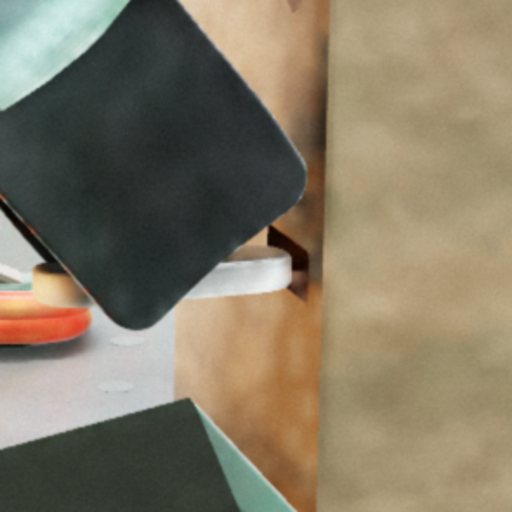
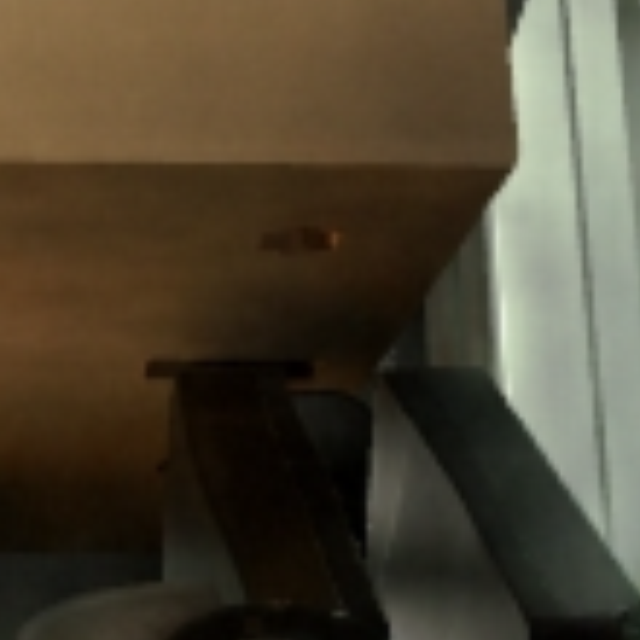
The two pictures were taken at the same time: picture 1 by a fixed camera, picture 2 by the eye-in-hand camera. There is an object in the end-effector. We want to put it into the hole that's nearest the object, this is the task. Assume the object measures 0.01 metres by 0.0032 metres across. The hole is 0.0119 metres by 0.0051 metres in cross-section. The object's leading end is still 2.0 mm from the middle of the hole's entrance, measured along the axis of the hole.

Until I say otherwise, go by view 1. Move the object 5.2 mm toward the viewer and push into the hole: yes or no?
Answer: No. That move goes the wrong way. Twist the object 7° clockwise, as seen from its back end. Shift the object 5.2 mm away from the viewer. Then guide it straight in.
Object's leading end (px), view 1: (285, 265)
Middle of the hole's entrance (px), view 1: (287, 262)
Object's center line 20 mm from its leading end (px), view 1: (77, 282)
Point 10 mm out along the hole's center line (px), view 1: (187, 269)
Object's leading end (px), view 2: (310, 393)
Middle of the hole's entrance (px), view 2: (232, 369)
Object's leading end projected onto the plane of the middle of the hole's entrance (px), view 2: (308, 365)
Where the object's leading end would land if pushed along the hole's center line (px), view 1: (305, 264)
